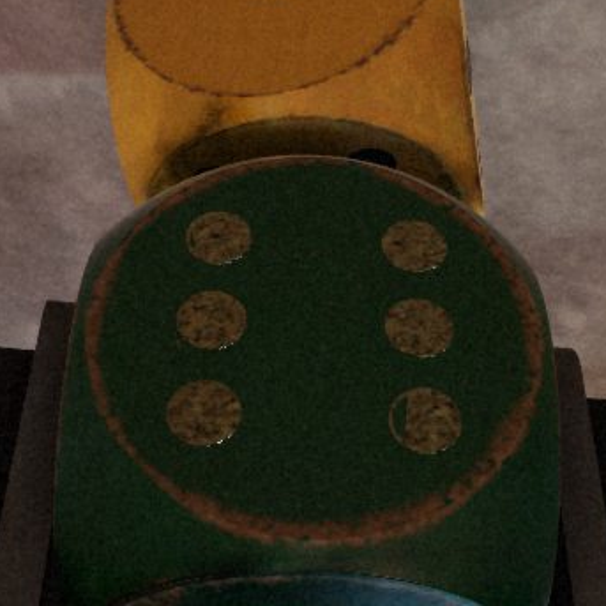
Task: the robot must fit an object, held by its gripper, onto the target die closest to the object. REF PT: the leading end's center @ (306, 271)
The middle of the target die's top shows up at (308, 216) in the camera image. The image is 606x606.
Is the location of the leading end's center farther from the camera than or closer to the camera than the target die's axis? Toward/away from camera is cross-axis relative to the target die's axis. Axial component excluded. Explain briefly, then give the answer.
Leading end at (306, 271), target die at (308, 216)
Gap along the axis ≈ 12.4 mm
Pushed straight on, it lands at (307, 193)
Its miss has a component of 22.9 px closer to the camera
Scale that way ≈ 4.04 px/mm
Offset = 22.9 / 4.04 = 5.7 mm
Answer: Closer
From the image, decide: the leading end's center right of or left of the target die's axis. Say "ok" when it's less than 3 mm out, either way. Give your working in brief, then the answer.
Leading end at (306, 271), target die at (308, 216)
Gap along the axis ≈ 12.4 mm
Pushed straight on, it lands at (307, 193)
Its miss has a component of 1.1 px left
Scale that way ≈ 7.16 px/mm
Offset = 1.1 / 7.16 = 0.2 mm
Answer: ok
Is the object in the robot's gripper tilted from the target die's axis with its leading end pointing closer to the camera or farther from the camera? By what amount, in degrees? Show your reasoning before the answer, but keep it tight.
If it were straight, the object would be seen about 59° from end-on
It's seen about 54° from end-on
Its tail end leans 59 - 54 = 5° closer to the camera, so its leading end points farther from the camera
Answer: Farther, 5°
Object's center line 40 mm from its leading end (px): (301, 569)
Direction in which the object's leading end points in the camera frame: [0.00, -0.75, 0.66]
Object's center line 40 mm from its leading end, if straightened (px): (304, 581)
